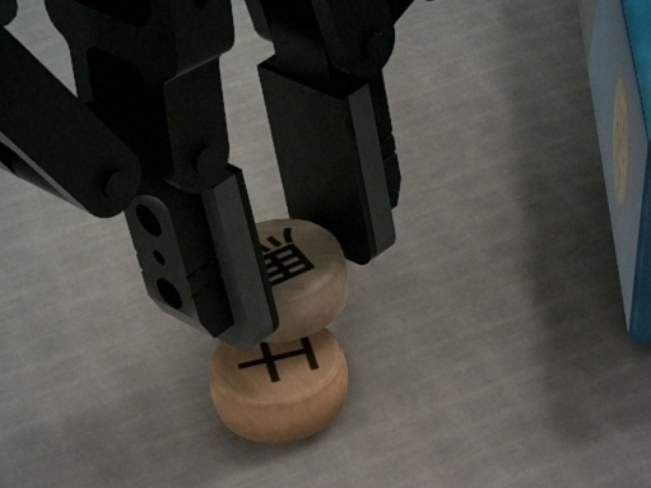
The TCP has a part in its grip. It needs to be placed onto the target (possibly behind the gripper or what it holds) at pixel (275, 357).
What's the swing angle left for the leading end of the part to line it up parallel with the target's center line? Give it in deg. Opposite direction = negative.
1
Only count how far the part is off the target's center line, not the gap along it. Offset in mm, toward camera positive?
-12 mm
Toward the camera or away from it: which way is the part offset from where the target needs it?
Away
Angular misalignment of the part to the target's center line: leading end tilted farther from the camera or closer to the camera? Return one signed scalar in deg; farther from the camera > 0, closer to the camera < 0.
-1
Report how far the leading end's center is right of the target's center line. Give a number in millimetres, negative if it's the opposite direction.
3
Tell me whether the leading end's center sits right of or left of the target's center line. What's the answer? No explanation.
right
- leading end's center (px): (283, 301)
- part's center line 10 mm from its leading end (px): (275, 259)
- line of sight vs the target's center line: 49°
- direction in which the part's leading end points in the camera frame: [0.11, 0.76, 0.64]
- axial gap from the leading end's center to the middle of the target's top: 3 mm
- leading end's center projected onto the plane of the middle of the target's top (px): (285, 313)
